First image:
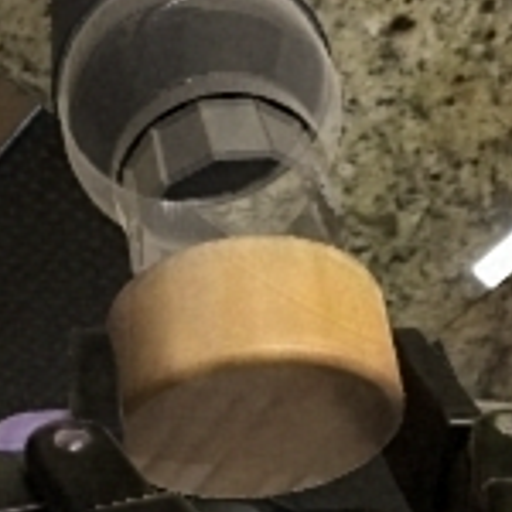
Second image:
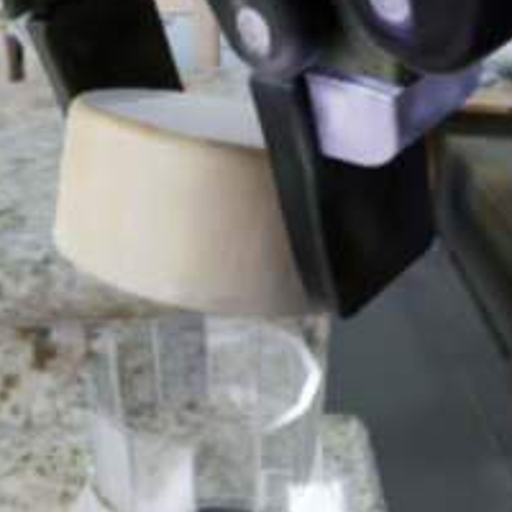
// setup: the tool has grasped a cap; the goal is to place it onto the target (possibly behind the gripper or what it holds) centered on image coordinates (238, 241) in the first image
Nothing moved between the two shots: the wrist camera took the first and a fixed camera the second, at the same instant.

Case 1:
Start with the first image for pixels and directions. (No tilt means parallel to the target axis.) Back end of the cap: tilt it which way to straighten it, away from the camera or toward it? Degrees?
Toward the camera, 13°

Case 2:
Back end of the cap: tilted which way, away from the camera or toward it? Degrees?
Away from the camera, 13°

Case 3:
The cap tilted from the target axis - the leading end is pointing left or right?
Right

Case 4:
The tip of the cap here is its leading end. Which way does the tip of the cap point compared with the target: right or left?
Right

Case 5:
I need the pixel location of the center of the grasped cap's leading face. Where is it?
[244, 323]

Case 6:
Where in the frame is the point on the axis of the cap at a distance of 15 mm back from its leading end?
[253, 396]

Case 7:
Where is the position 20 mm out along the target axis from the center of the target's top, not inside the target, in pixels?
[256, 307]

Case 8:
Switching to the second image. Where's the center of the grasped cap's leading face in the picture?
[207, 256]

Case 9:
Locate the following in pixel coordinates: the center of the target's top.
[199, 371]

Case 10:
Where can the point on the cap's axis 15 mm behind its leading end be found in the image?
[223, 167]

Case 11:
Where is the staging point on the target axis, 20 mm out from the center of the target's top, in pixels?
[195, 272]

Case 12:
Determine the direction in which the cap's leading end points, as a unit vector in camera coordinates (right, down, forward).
[-0.16, 0.84, 0.52]

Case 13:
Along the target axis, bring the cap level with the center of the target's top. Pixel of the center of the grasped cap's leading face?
[211, 377]

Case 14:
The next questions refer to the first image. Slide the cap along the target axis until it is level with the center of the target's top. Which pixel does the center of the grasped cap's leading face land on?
[224, 244]

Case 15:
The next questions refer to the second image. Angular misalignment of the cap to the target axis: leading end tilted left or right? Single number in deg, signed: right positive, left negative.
-12

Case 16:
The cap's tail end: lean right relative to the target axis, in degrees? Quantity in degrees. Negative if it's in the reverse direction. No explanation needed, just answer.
12

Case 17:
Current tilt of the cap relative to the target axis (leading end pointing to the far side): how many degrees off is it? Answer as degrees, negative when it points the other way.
-7
